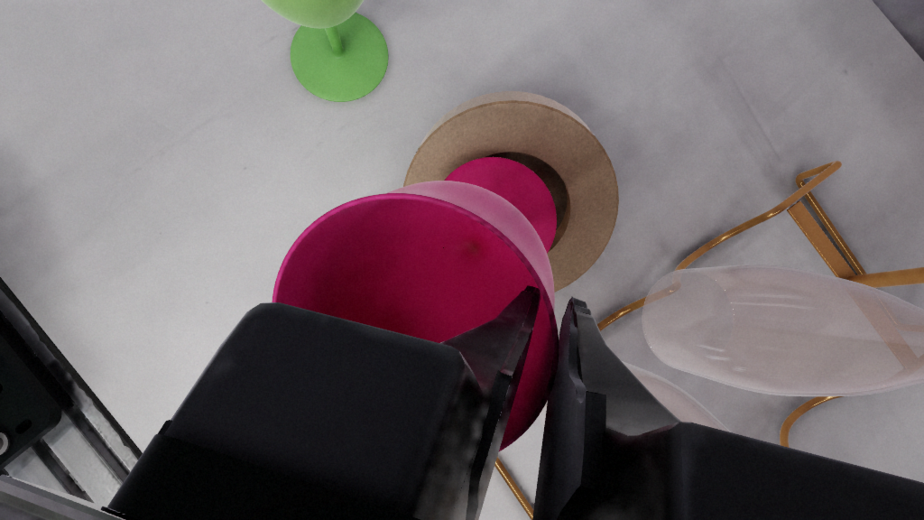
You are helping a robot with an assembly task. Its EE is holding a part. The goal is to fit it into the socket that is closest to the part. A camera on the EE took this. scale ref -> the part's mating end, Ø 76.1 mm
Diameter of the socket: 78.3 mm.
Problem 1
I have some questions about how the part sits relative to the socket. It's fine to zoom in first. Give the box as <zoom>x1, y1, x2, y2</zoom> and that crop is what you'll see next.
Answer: <zoom>310, 40, 790, 520</zoom>
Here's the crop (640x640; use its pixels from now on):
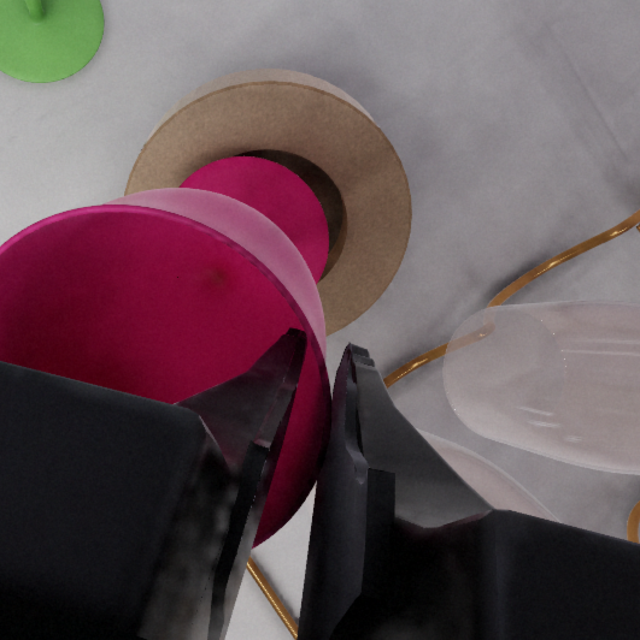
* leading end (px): (243, 241)
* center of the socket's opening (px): (264, 230)
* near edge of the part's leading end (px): (243, 156)
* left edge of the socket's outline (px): (183, 232)
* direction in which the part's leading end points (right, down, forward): [0.21, -0.28, 0.94]
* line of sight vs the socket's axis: 23°
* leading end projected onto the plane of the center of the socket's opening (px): (243, 226)
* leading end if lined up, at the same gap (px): (265, 245)
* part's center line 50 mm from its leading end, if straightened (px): (242, 294)

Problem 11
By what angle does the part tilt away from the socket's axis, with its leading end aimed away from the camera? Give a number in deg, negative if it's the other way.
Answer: 12

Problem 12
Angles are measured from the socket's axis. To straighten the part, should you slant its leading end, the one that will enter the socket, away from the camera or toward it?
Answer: toward

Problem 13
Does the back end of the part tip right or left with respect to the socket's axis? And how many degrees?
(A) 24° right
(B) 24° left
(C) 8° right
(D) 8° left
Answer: D

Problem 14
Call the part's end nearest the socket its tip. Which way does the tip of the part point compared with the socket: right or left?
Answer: Right

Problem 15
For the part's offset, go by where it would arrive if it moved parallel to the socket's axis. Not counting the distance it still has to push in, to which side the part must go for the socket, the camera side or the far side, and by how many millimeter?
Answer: To the far side, 2 mm.

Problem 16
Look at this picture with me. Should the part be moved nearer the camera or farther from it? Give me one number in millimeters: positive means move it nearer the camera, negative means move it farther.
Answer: -2 mm
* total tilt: 15°
